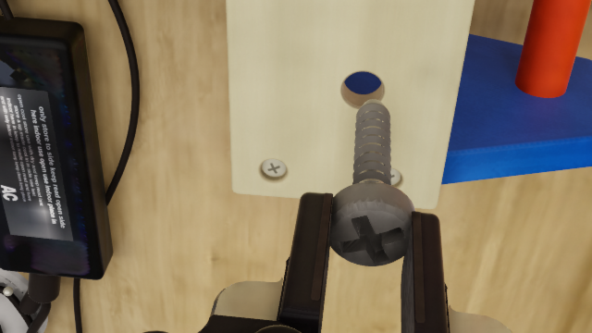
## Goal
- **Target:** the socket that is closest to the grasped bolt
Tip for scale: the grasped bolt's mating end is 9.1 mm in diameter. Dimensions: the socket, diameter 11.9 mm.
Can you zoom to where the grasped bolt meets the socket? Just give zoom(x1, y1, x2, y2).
zoom(280, 0, 500, 220)
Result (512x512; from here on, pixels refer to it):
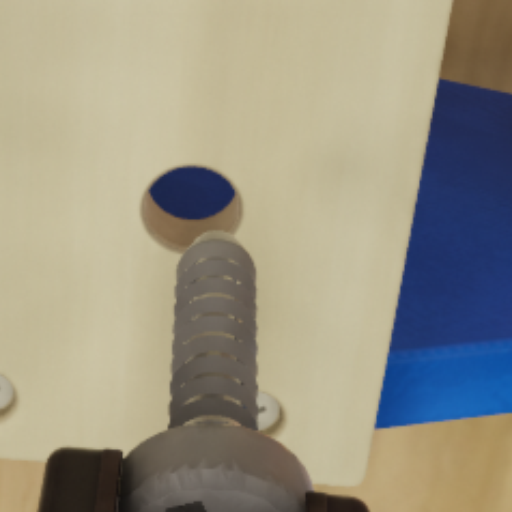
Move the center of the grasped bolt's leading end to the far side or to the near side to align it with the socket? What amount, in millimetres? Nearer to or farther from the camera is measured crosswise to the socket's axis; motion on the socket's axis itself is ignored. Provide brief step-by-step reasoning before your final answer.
Leading end at x=216, y=250, socket at x=191, y=210
Gap along the axis ≈ 20.9 mm
Pushed straight in, it lands at x=217, y=165
Its miss has a component of 45.3 px to the near side
Scale that way ≈ 6.95 px/mm
Offset = 45.3 / 6.95 = 6.5 mm
=> 6.5 mm to the far side
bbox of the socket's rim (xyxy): [144, 168, 239, 251]
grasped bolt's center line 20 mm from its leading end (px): x=214, y=357
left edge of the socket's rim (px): x=143, y=210
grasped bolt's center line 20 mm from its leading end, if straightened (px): x=215, y=346
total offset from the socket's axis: 7.2 mm
